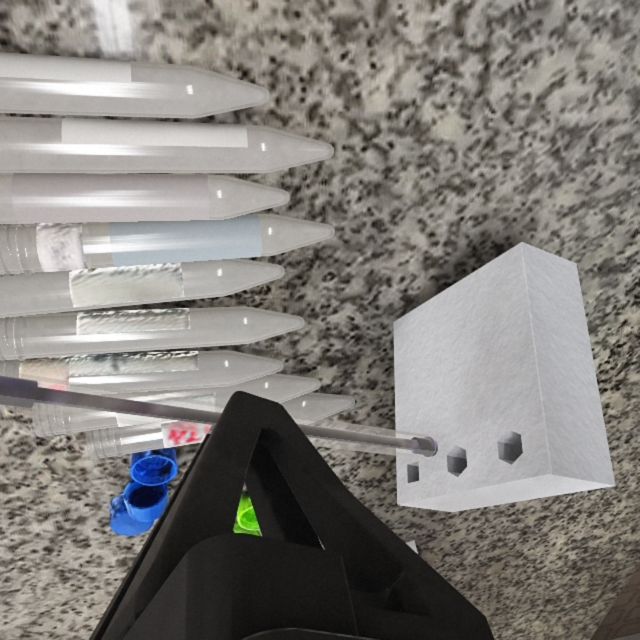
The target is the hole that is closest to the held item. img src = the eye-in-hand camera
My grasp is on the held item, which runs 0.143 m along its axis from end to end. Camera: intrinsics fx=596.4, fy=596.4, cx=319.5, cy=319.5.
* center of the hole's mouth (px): [456, 460]
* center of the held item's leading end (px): [431, 447]
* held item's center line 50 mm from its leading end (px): [312, 431]
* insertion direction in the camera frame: [0.88, 0.23, 0.42]
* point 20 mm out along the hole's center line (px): [410, 452]
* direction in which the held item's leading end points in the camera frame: [0.79, 0.21, 0.57]
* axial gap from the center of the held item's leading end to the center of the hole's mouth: 13.8 mm
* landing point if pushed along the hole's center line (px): [463, 453]
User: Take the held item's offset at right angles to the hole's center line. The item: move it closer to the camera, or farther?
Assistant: Farther
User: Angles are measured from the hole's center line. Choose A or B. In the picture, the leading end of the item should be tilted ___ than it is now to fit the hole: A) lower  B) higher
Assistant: A
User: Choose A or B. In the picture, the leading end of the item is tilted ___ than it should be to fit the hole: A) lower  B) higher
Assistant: B
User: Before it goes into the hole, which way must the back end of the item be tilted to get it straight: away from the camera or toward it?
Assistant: The back end must be tilted 9.7° away from the camera.
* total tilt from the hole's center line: 9.9 degrees
